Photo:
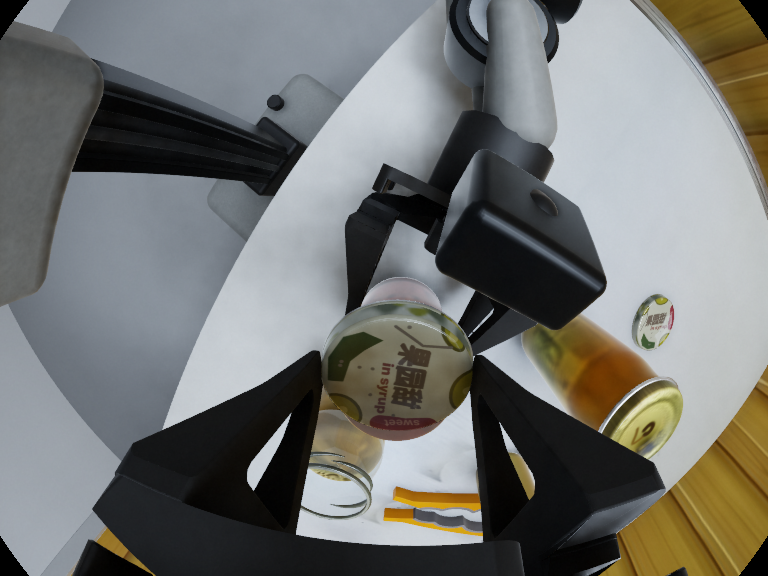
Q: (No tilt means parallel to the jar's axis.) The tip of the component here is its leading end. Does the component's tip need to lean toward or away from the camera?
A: It needs to lean away from the camera.

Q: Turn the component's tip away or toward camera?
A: away

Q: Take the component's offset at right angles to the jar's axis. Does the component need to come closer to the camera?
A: No.
